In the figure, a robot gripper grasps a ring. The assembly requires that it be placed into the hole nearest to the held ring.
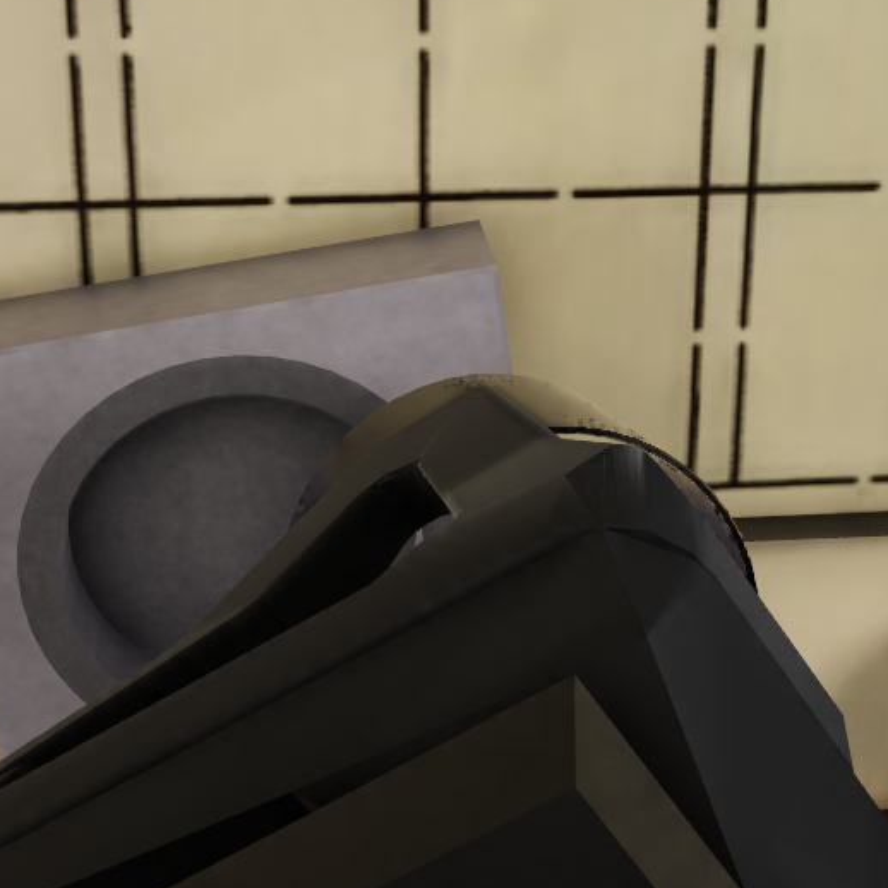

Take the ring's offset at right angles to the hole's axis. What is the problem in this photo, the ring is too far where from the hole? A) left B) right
B
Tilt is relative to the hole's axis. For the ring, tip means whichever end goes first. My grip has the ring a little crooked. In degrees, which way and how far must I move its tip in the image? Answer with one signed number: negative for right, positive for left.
-11°
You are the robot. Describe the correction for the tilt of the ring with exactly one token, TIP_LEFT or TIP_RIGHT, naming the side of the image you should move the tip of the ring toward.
TIP_RIGHT
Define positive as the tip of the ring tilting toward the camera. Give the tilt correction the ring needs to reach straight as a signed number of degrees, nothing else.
8
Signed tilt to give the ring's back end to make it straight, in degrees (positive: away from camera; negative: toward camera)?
+8°
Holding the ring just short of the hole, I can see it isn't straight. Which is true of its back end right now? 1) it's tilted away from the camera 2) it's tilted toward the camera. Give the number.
2
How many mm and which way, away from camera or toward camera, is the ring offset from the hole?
15 mm toward the camera.
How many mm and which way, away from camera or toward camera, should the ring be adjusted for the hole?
15 mm away from the camera.
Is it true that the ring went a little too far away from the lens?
No
